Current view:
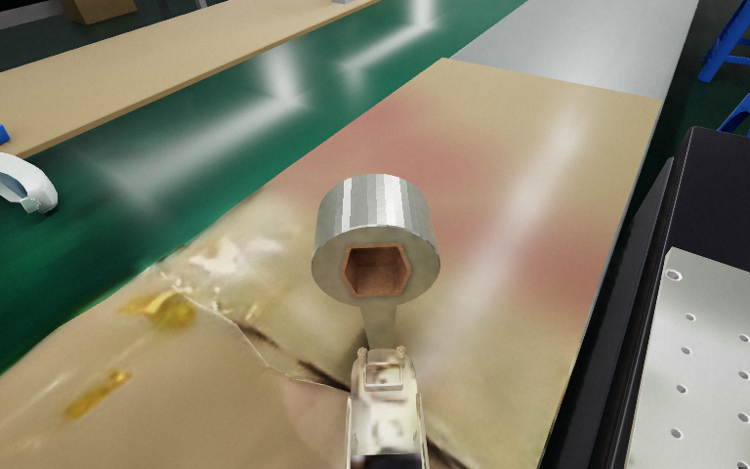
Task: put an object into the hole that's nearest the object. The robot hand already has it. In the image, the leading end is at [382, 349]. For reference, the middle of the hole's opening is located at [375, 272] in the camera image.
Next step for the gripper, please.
Shift the object 1.7 mm left and 21.9 mm toward the camera. Then slide it straight in.
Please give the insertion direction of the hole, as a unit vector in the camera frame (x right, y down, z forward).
[-0.02, -0.70, 0.71]
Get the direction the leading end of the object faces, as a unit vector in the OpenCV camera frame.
[-0.02, -0.72, 0.69]
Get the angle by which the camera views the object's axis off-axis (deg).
63°
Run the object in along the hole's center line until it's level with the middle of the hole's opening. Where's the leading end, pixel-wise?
[380, 299]
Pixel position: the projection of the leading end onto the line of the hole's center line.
[377, 322]
